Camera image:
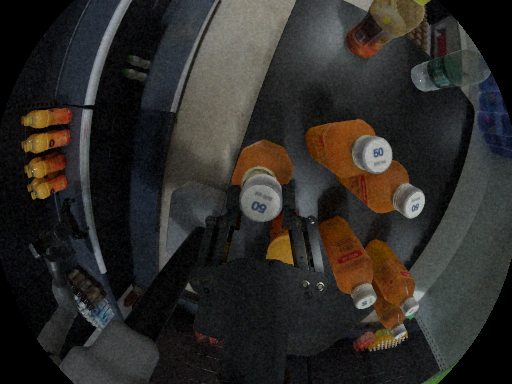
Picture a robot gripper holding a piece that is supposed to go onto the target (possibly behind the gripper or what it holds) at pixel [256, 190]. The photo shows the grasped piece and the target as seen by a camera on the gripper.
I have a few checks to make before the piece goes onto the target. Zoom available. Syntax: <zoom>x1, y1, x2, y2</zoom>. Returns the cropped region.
<zoom>220, 140, 320, 240</zoom>
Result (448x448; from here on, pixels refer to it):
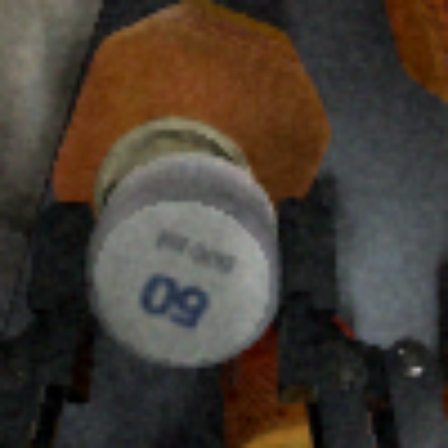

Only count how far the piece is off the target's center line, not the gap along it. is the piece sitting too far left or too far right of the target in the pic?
too far right

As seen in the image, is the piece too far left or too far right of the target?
Too far right
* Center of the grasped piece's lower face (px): (189, 238)
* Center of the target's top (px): (165, 227)
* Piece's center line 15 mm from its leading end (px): (184, 270)
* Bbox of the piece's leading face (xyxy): [100, 152, 278, 318]
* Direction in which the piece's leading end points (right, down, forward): [0.09, -0.34, 0.93]

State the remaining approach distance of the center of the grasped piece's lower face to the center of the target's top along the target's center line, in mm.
Can't tell exactly at this size: probably 0 to 12 mm. A closer look would help.
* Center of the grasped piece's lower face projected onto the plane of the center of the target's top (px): (190, 233)
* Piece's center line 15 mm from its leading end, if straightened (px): (182, 268)
